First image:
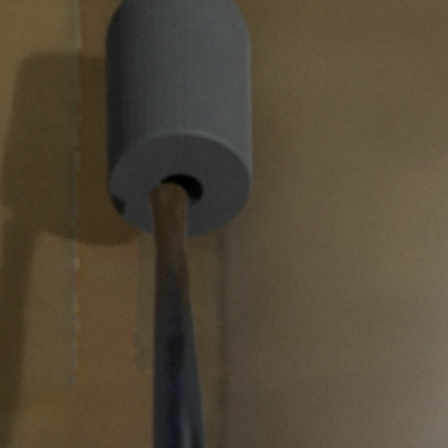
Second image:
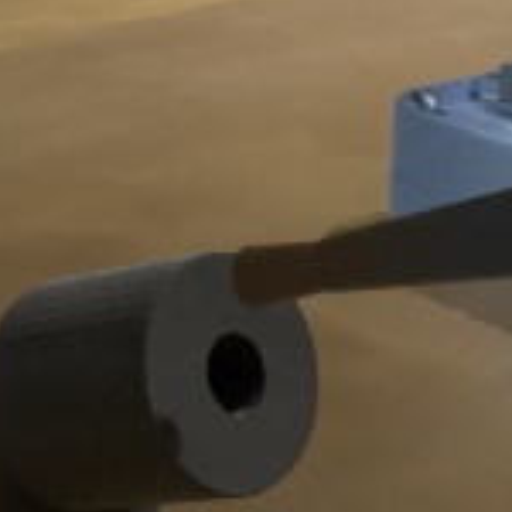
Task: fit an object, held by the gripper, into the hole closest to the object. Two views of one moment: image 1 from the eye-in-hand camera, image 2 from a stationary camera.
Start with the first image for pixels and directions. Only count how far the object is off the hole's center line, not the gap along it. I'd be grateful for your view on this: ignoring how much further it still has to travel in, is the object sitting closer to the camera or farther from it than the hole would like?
closer
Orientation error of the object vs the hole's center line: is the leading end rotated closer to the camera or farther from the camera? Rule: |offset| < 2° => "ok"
ok
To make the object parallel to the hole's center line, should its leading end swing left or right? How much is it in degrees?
1° right
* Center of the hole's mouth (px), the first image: x=179, y=191
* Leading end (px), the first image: x=167, y=197
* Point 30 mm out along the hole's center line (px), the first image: x=183, y=399
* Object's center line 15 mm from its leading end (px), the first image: x=171, y=311
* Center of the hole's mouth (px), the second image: x=236, y=373
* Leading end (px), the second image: x=253, y=277
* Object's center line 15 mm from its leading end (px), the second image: x=400, y=253
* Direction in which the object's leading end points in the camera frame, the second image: [-0.81, 0.09, 0.57]
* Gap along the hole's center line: 6.4 mm
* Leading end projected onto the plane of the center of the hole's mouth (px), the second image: x=197, y=287
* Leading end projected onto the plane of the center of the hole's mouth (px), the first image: x=167, y=149
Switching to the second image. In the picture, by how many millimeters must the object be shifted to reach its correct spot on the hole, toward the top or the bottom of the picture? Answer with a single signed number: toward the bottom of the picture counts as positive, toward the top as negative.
+7.5 mm
